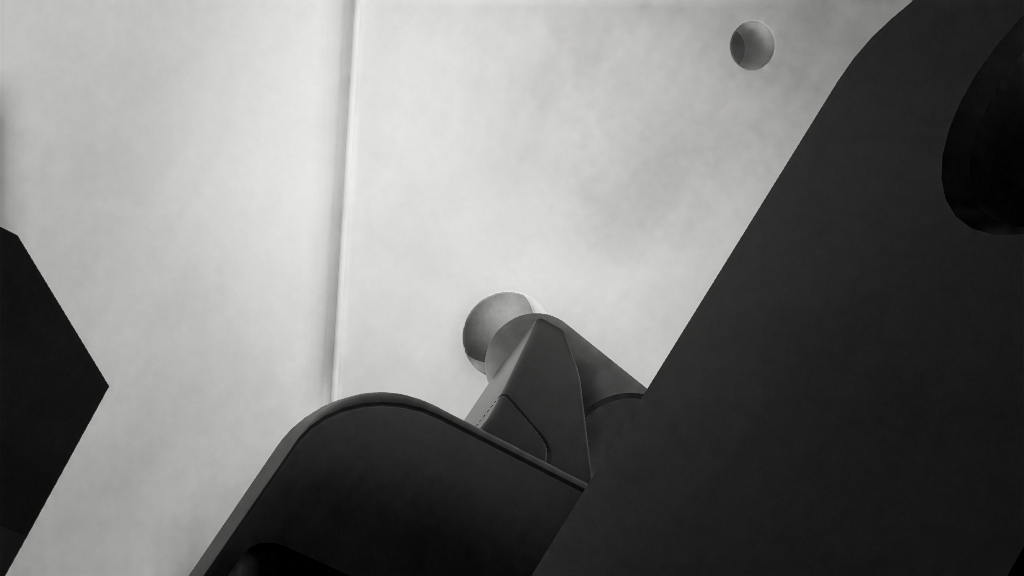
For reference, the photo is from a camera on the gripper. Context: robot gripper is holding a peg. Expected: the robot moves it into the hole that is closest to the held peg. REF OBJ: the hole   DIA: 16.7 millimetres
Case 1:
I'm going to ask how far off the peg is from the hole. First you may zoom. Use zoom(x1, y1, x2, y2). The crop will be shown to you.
zoom(370, 180, 650, 460)
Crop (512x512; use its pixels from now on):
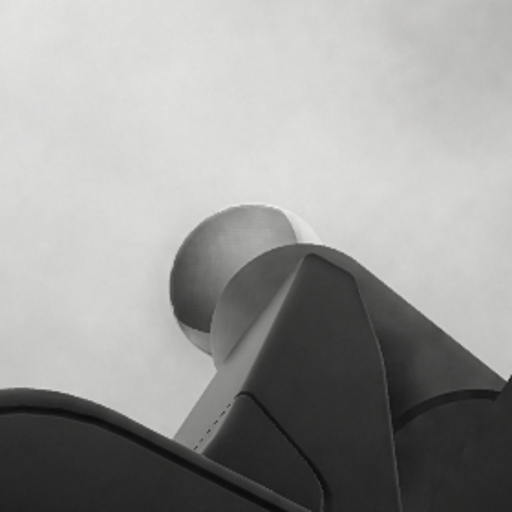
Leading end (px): [299, 332]
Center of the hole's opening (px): [250, 284]
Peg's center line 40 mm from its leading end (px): [429, 469]
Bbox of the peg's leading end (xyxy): [209, 242, 387, 420]
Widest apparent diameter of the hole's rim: 161 px
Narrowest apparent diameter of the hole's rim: 152 px
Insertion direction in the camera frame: [-0.21, -0.15, 0.97]
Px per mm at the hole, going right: 9.4
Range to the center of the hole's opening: 21.0 cm
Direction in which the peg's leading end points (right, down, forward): [-0.21, -0.17, 0.96]
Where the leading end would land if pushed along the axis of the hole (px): [227, 263]

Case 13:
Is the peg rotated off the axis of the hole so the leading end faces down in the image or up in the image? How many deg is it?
Up, 1°

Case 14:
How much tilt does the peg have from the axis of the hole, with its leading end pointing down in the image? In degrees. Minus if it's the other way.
-1

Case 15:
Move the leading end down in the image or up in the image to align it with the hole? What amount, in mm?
Down, 2.4 mm

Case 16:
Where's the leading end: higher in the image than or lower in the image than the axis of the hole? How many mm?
Higher, 2.4 mm

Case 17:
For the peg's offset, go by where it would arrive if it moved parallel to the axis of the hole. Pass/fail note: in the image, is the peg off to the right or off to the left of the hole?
Off to the left

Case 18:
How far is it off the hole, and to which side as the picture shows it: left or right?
2.4 mm to the left
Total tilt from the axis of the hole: 1°
